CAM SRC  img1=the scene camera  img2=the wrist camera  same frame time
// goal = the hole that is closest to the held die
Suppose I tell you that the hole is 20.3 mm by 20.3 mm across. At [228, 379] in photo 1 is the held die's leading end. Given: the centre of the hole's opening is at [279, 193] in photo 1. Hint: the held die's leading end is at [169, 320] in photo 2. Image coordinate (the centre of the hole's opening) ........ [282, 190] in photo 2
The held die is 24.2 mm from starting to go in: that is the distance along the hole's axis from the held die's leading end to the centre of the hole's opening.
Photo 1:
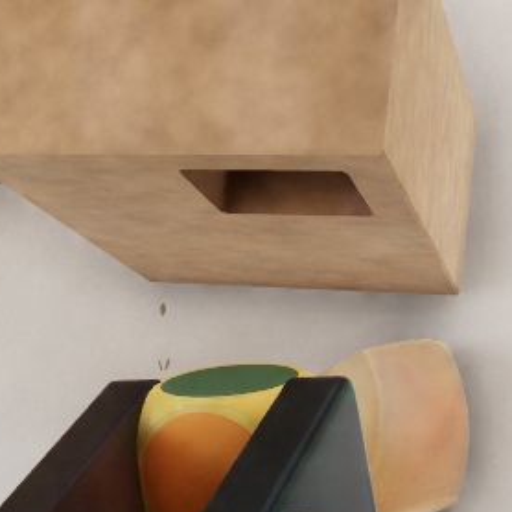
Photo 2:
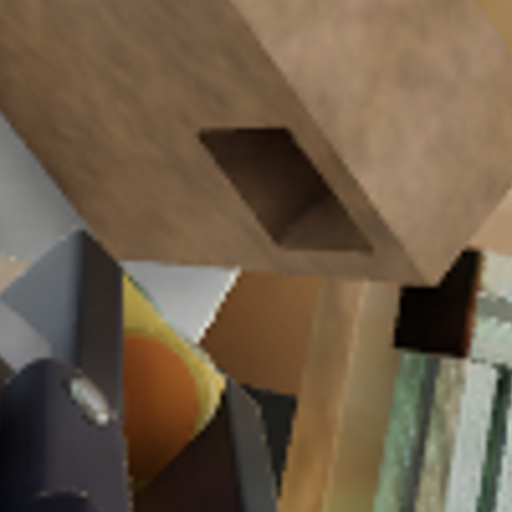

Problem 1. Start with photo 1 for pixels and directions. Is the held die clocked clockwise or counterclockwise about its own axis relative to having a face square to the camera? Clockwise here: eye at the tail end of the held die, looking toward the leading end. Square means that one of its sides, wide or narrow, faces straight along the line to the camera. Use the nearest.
counterclockwise
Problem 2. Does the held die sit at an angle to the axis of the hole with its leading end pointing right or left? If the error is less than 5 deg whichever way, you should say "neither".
left
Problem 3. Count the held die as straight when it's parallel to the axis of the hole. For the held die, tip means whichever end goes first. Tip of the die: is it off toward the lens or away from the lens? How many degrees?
Toward the lens, 20°
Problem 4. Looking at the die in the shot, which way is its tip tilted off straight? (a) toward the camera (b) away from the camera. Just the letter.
a
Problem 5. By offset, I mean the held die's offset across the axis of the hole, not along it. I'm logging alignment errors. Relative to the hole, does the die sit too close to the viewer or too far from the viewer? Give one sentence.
It sits too close to the viewer.
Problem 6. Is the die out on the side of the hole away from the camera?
No
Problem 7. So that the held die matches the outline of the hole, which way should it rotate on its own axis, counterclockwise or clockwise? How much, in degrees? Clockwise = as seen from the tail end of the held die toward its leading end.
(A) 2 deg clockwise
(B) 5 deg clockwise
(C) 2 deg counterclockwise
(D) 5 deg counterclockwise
B
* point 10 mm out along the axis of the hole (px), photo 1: [270, 272]
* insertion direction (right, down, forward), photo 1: [0.13, -0.99, 0.09]
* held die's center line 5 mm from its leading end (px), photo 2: [137, 351]
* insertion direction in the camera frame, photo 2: [0.61, -0.60, 0.52]
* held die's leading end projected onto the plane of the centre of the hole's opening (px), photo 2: [296, 177]
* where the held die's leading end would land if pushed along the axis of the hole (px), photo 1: [251, 182]
